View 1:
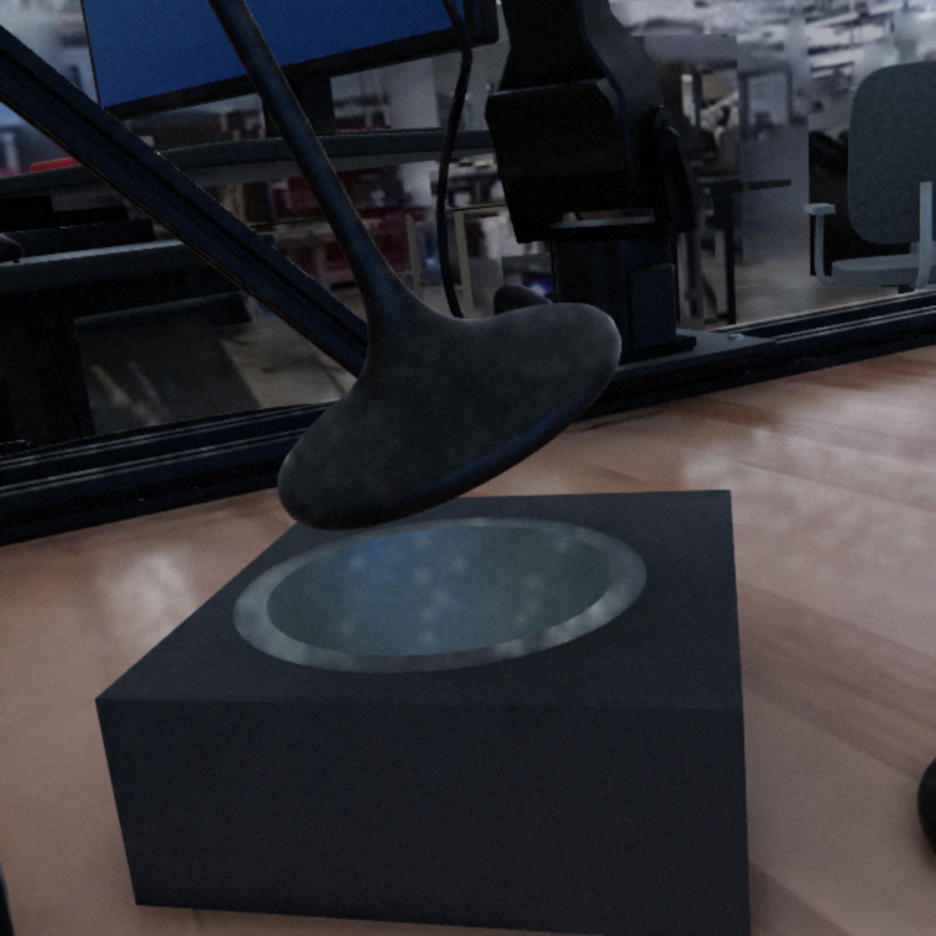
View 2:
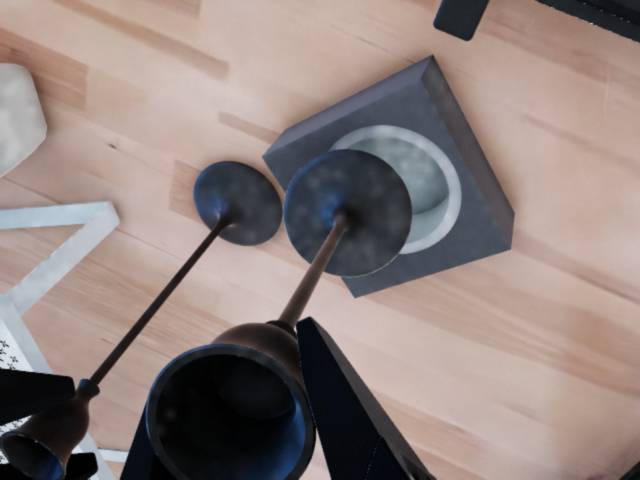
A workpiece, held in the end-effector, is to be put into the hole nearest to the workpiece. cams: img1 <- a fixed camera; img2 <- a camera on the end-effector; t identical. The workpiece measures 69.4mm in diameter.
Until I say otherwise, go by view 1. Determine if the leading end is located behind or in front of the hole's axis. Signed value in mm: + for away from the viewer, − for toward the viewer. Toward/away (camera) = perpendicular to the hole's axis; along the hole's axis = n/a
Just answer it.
-14.3
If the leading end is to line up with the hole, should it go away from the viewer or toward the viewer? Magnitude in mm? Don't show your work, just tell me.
Away, 14.3 mm
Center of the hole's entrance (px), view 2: (387, 193)
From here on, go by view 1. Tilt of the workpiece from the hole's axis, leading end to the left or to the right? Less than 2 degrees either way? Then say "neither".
Right
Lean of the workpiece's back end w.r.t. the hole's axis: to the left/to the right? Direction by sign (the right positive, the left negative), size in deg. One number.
-21.2
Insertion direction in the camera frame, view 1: [0.09, 0.96, 0.26]
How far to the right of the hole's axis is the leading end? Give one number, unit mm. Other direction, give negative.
5.5
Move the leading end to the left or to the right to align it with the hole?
Left
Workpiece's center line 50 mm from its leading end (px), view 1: (318, 173)
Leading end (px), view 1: (451, 419)
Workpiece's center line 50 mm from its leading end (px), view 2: (336, 232)
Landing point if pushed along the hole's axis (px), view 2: (364, 181)
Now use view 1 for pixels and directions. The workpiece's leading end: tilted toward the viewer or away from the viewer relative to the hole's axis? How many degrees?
Away, 8.5 degrees
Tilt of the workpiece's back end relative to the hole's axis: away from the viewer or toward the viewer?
Toward
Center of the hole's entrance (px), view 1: (439, 581)
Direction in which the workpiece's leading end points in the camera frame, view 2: [0.14, -0.22, 0.97]
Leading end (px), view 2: (347, 213)
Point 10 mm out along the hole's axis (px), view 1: (434, 535)
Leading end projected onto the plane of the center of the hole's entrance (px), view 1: (469, 604)
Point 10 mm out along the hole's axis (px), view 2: (383, 201)
